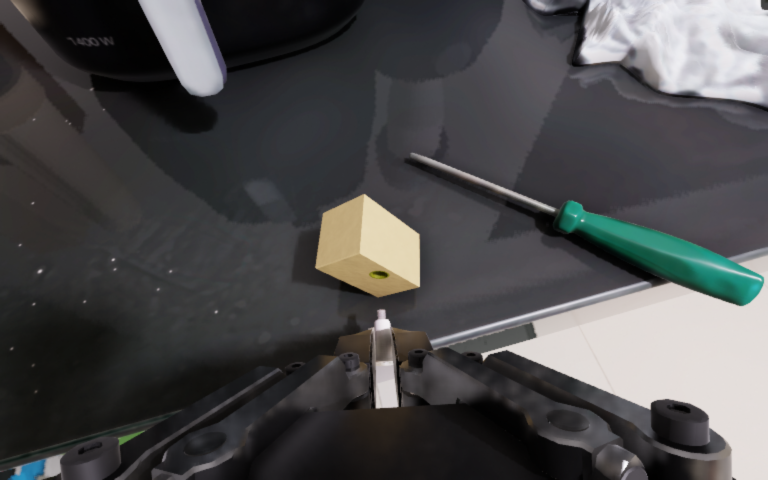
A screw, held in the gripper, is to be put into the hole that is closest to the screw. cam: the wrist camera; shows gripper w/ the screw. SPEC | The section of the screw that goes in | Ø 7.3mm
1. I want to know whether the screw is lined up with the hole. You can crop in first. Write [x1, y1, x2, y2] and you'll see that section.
[310, 250, 440, 380]
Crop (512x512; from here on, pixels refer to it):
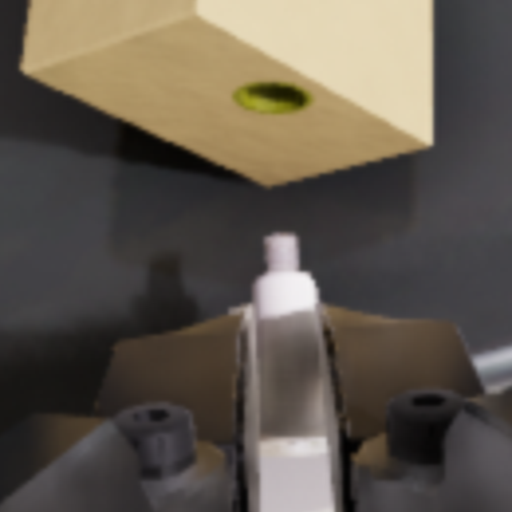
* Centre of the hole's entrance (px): (273, 98)
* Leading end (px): (280, 236)
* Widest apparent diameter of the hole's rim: 67 px
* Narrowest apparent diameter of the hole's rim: 27 px
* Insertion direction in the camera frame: [0.04, -0.87, 0.49]
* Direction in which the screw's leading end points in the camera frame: [-0.06, -0.87, 0.49]
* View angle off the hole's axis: 66 degrees

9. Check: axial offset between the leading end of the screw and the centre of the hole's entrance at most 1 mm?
No
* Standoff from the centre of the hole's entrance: 16.3 mm
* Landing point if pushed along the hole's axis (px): (286, 106)
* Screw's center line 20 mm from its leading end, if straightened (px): (273, 415)

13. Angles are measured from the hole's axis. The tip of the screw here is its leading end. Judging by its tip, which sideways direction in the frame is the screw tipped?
Left
